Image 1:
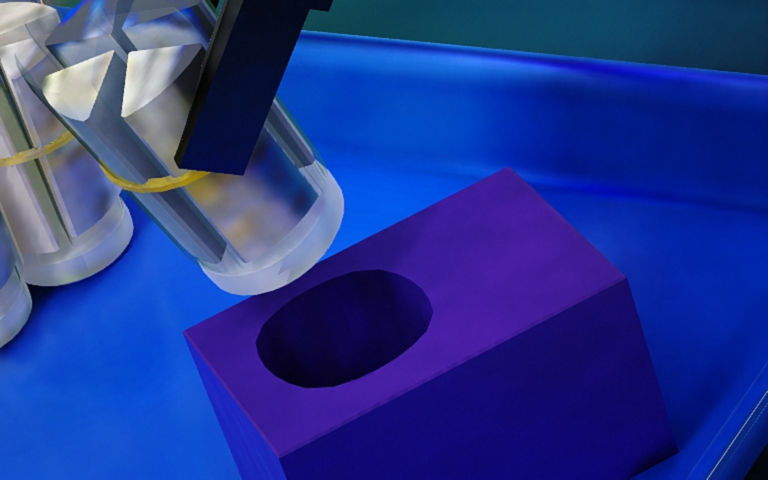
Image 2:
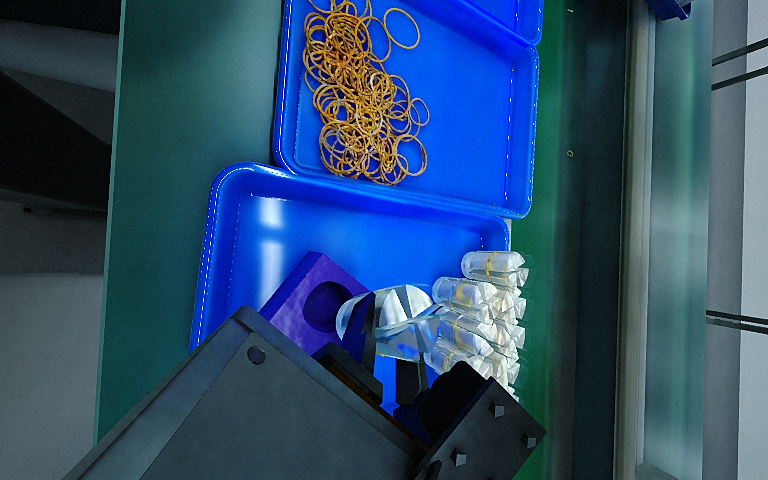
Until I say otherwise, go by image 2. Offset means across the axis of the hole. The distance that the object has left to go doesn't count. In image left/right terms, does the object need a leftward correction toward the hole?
Yes
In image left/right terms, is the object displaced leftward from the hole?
No
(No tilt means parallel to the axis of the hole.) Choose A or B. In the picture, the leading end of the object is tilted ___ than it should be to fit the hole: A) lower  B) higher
A
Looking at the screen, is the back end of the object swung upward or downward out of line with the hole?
upward
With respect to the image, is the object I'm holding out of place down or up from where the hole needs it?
down
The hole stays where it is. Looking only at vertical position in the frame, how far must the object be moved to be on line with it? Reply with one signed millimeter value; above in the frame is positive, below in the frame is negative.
+9 mm
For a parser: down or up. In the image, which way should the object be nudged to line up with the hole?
up
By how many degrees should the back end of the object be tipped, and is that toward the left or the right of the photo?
6°, toward the left.
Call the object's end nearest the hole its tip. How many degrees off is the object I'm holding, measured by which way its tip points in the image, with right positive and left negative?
-6°
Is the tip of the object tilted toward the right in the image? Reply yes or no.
no
